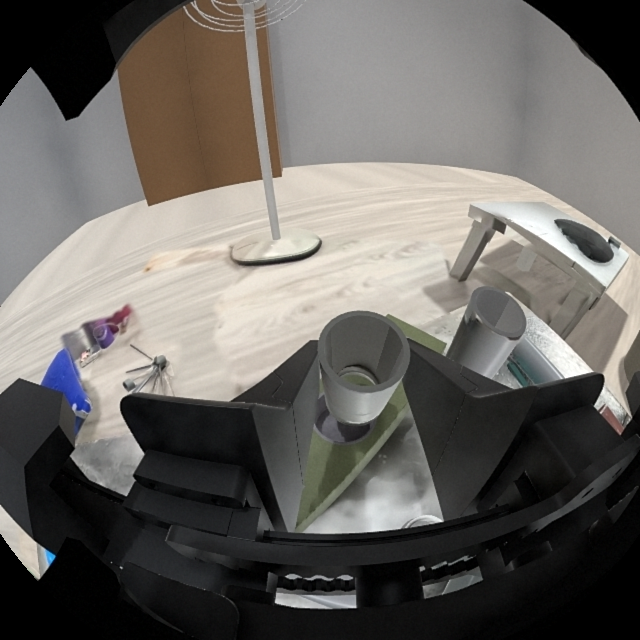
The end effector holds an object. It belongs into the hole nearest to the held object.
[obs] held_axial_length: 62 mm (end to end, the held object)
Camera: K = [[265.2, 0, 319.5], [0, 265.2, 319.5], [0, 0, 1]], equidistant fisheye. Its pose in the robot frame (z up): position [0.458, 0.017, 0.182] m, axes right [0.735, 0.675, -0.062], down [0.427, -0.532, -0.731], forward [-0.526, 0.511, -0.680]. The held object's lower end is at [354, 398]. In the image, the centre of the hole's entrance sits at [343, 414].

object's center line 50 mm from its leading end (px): [361, 362]
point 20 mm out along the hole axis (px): [343, 397]
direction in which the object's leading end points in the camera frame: [0.06, 0.55, 0.83]
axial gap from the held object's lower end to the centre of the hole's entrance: 7.7 mm
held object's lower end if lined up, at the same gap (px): [343, 408]
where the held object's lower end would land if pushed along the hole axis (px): [354, 404]
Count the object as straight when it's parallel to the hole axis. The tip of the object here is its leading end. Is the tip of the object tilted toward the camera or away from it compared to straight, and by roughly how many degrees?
Away from the camera, 14°
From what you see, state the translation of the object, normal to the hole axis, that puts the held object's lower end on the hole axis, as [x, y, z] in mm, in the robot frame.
[-0.8, -9.3, 0.0]
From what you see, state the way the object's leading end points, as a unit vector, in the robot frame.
[-0.16, 0.18, -0.97]
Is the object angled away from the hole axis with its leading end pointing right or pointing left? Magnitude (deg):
left, 1°
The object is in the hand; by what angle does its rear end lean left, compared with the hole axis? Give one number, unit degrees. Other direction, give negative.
-1
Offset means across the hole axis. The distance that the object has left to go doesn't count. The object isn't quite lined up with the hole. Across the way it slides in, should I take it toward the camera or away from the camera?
toward
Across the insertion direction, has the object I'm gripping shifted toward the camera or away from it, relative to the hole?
It has shifted away from the camera.
